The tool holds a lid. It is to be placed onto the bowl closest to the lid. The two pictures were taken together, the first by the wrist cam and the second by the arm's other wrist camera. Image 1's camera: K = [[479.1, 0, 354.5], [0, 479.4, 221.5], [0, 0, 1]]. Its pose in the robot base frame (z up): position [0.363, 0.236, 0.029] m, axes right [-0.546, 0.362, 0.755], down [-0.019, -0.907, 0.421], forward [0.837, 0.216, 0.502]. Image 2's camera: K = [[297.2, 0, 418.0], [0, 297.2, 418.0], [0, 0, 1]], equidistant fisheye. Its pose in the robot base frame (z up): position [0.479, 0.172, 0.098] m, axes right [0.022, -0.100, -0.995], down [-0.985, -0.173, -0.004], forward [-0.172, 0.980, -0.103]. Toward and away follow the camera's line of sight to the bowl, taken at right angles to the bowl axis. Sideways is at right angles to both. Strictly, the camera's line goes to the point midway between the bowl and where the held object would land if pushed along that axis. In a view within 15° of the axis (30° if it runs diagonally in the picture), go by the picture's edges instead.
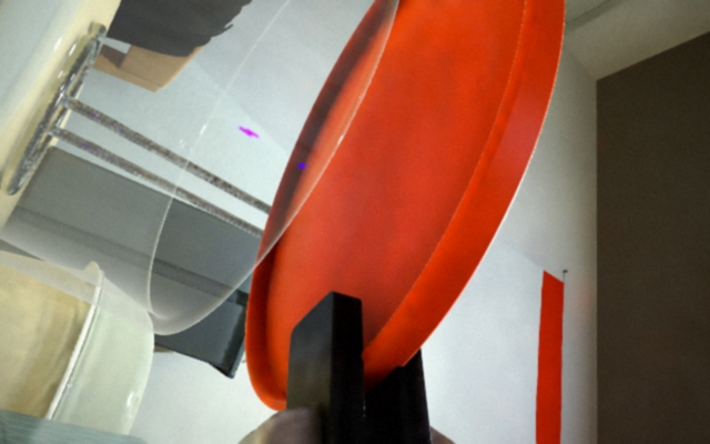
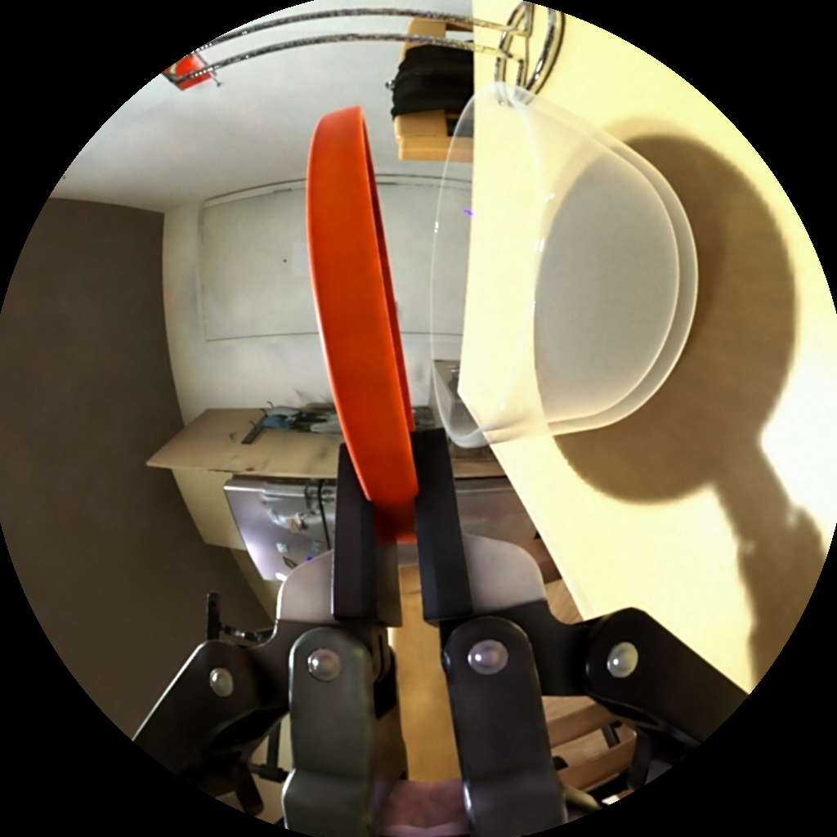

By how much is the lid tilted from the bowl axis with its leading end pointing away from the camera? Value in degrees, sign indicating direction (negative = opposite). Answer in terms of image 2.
-1
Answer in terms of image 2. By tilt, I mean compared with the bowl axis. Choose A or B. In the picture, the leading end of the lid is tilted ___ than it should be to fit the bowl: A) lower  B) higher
B
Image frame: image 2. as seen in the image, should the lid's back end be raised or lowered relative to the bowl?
it should be raised.
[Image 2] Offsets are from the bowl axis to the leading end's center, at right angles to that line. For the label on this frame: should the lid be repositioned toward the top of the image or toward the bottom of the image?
Top
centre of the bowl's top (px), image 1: [251, 123]
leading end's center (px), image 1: [342, 153]
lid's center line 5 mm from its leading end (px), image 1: [356, 159]
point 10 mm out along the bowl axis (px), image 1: [275, 138]
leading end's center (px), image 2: [396, 323]
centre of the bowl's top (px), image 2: [455, 261]
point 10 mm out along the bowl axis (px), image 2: [431, 259]
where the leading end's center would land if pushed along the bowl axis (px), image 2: [456, 325]
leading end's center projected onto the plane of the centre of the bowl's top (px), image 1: [282, 114]
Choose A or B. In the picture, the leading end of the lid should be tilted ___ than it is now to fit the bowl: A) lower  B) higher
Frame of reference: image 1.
B
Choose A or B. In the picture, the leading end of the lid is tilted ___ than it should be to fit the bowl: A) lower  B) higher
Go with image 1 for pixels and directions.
A
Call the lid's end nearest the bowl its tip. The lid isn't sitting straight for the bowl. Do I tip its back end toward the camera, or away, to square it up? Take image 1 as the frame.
Away
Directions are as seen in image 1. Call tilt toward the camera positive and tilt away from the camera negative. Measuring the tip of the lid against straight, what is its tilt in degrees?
-8°
